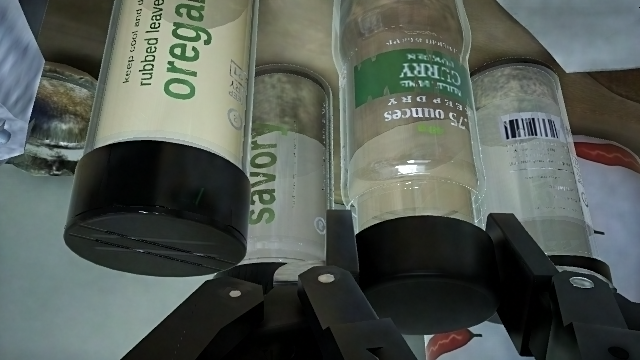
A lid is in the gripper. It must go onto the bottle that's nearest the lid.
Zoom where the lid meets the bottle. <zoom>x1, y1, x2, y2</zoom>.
<zoom>250, 90, 520, 360</zoom>
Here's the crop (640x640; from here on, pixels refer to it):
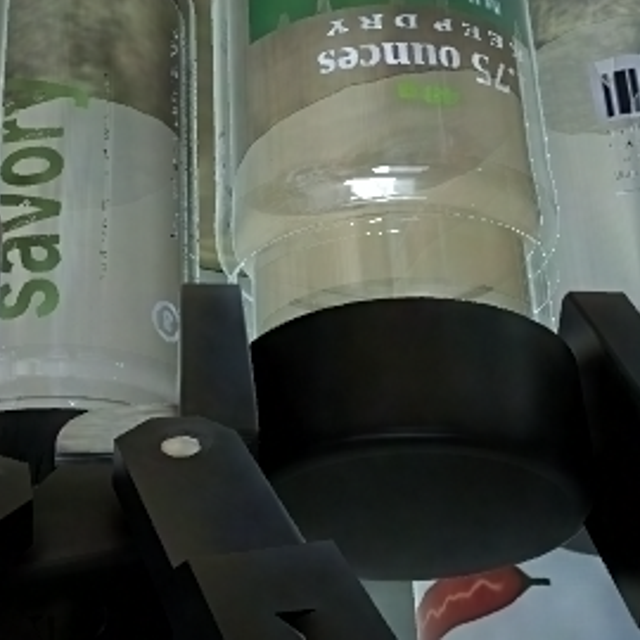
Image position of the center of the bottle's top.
(394, 350)
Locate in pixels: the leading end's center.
(398, 385)
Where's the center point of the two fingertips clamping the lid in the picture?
(391, 358)
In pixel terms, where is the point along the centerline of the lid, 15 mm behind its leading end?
(407, 505)
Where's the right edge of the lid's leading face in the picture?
(578, 375)
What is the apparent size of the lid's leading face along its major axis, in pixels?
353 px
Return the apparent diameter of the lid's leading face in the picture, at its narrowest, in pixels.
164 px
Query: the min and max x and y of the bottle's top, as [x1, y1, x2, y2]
[237, 284, 556, 404]
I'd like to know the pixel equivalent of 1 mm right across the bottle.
8.5
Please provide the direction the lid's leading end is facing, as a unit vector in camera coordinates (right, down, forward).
[0.03, -0.82, 0.57]
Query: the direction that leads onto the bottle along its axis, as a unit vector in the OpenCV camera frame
[0.00, -0.89, 0.46]
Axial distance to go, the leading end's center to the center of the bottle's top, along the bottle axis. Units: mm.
4 mm
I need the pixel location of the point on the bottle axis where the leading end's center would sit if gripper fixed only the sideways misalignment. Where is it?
(397, 384)
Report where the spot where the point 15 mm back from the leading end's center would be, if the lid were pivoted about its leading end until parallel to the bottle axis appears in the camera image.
(409, 510)
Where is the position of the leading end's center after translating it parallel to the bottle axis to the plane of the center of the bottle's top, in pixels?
(396, 350)
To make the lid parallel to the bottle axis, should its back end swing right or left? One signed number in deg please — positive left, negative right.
-0.5
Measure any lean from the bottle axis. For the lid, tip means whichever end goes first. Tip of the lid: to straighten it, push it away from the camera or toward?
Toward
